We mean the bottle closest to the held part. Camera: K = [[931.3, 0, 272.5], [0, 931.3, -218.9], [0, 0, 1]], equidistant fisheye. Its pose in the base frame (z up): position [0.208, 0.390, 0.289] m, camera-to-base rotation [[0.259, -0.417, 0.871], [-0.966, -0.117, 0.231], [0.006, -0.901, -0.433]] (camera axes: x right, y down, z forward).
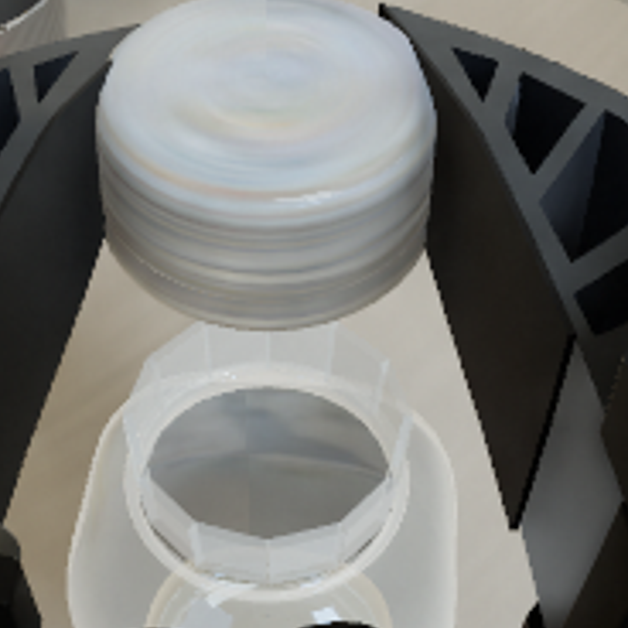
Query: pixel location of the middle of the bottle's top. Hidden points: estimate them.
(267, 421)

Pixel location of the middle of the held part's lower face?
(267, 204)

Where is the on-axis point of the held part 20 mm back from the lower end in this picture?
(266, 82)

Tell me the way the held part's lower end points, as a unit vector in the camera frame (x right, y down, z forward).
[0.00, 0.94, 0.35]

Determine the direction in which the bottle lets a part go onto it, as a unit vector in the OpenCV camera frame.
[-0.01, 0.90, 0.43]

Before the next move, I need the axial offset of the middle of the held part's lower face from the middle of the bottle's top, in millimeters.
17 mm

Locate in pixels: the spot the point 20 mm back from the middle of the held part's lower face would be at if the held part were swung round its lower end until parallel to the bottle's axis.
(267, 92)

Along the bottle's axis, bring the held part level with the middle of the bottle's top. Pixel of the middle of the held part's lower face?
(267, 278)

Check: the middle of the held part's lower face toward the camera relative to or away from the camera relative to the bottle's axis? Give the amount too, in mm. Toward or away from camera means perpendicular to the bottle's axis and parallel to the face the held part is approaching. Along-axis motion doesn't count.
Away, 22 mm

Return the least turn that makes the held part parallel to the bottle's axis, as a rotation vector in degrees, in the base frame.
[2, -5, 0]

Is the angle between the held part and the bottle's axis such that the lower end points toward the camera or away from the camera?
Toward

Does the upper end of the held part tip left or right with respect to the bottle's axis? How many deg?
0°

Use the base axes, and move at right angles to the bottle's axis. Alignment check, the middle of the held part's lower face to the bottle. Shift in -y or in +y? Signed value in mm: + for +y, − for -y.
-6

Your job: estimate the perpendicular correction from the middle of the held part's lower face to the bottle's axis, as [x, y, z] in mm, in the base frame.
[-21.6, -6.0, 0.0]

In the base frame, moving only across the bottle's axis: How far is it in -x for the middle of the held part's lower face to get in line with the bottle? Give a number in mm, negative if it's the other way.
+22

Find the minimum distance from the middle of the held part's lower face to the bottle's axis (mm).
22 mm
